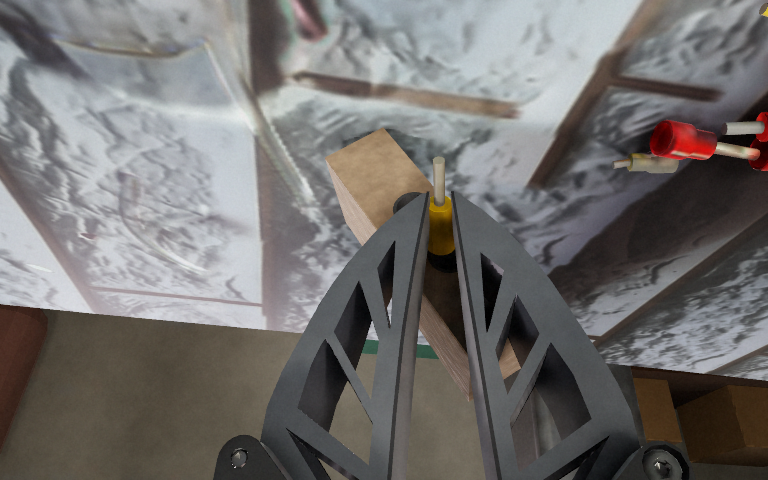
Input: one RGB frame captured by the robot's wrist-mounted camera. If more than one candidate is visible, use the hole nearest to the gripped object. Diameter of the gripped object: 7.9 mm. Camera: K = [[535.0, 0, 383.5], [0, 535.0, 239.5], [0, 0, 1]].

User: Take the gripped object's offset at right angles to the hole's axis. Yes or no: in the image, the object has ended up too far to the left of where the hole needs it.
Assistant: Yes
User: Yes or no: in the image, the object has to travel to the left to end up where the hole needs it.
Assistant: No
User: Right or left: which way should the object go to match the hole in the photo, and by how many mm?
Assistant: Right, 1.9 mm
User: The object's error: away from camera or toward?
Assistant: Away from the camera.
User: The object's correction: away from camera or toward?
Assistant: Toward the camera.
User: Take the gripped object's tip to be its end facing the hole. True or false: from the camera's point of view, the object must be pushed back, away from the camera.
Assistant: False
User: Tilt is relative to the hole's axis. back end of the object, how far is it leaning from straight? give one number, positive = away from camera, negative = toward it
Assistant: +9.5°
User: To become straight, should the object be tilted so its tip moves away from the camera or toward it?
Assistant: It should be tilted so its tip moves away from the camera.
